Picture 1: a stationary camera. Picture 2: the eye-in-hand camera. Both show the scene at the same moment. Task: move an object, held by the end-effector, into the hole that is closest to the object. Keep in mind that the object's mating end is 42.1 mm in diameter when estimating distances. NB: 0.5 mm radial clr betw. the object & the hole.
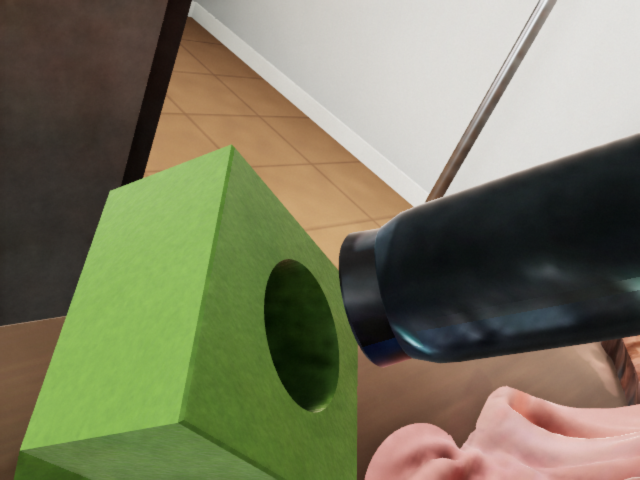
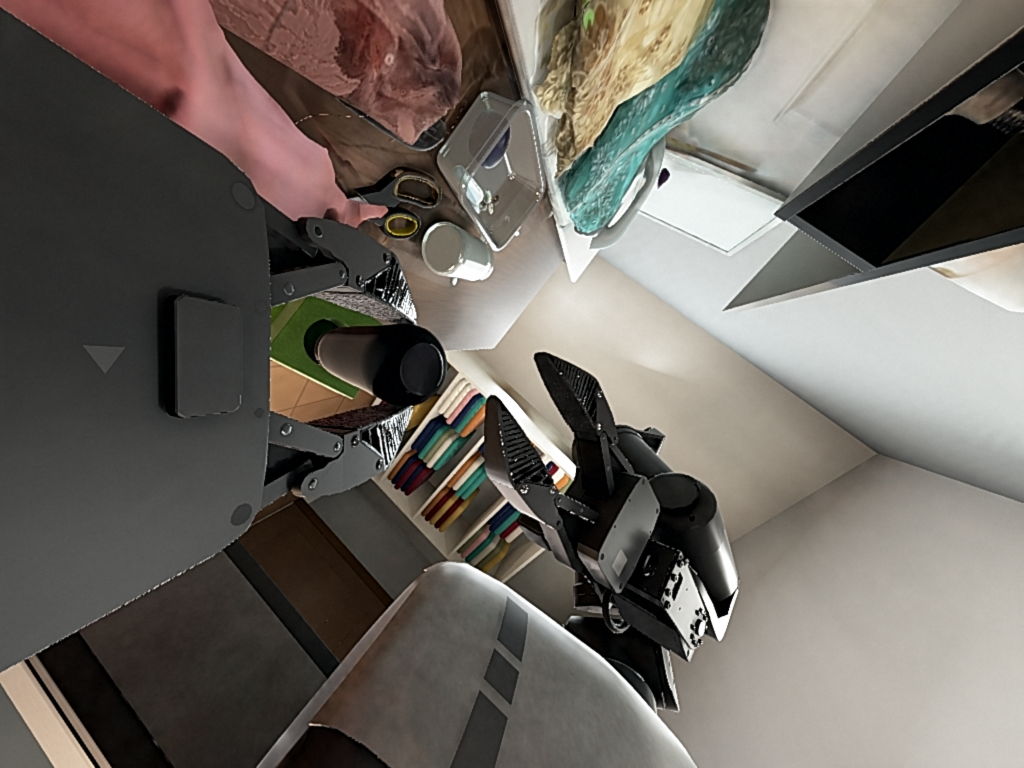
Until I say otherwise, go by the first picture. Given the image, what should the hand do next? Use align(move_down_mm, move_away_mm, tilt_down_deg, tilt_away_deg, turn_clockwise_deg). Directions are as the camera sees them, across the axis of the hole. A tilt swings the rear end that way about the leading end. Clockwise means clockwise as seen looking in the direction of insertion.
align(5.3, -1.2, 0, -2, 0)
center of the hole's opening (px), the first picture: [305, 333]
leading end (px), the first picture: [366, 299]
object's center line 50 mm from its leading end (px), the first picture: [557, 254]
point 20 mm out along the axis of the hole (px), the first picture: [370, 318]
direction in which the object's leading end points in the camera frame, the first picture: [-0.90, 0.26, 0.36]
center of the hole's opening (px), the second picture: [332, 343]
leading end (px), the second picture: [339, 350]
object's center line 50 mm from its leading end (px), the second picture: [363, 356]
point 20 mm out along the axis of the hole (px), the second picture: [340, 344]
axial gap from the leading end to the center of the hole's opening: 20 mm
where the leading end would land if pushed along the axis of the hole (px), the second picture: [330, 349]
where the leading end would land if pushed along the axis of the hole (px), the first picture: [302, 314]
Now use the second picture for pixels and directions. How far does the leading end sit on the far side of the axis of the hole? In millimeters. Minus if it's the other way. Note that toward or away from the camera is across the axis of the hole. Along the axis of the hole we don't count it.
0
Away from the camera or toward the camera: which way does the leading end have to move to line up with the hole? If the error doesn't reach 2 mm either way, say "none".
none
